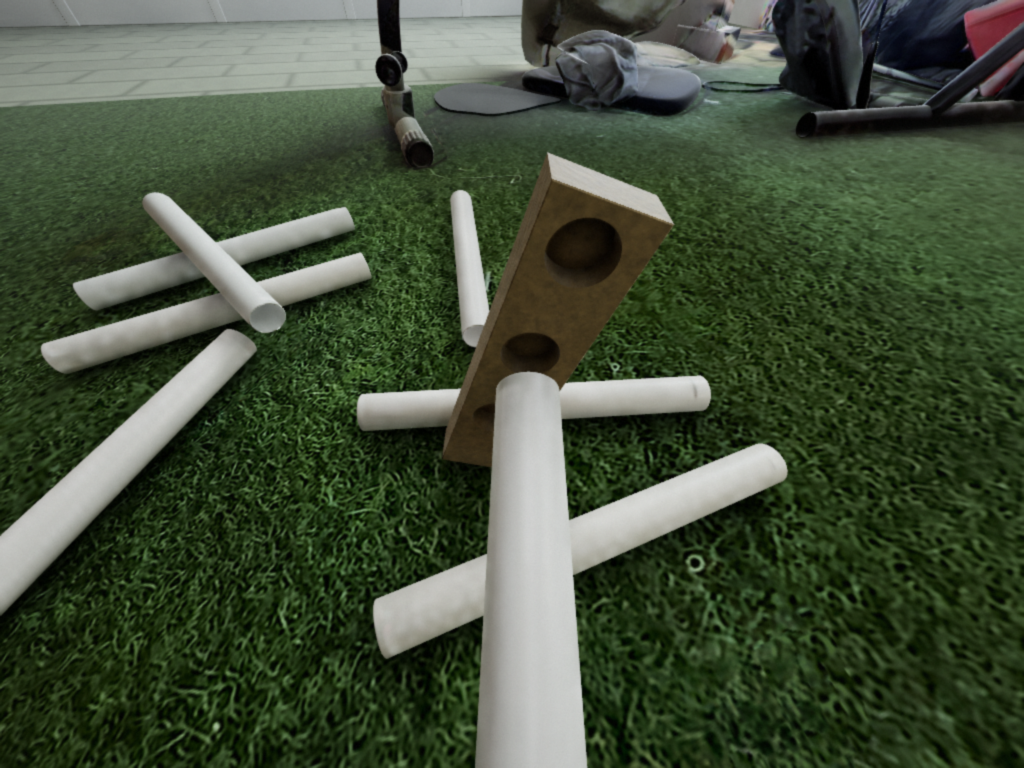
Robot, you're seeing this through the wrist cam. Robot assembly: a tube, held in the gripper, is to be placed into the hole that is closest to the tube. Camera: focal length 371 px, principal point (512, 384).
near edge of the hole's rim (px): (529, 332)
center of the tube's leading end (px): (527, 391)
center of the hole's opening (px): (530, 355)

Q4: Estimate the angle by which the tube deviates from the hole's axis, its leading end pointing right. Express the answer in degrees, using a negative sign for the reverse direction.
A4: +1

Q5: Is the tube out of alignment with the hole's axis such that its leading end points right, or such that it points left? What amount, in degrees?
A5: 1 deg right
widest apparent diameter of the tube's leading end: 63 px
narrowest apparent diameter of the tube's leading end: 38 px

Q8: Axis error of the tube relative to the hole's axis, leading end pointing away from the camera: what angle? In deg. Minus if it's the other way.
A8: -3
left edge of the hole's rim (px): (500, 356)
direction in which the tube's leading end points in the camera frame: [0.02, -0.79, 0.61]
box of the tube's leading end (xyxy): [496, 371, 559, 408]
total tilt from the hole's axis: 3 deg
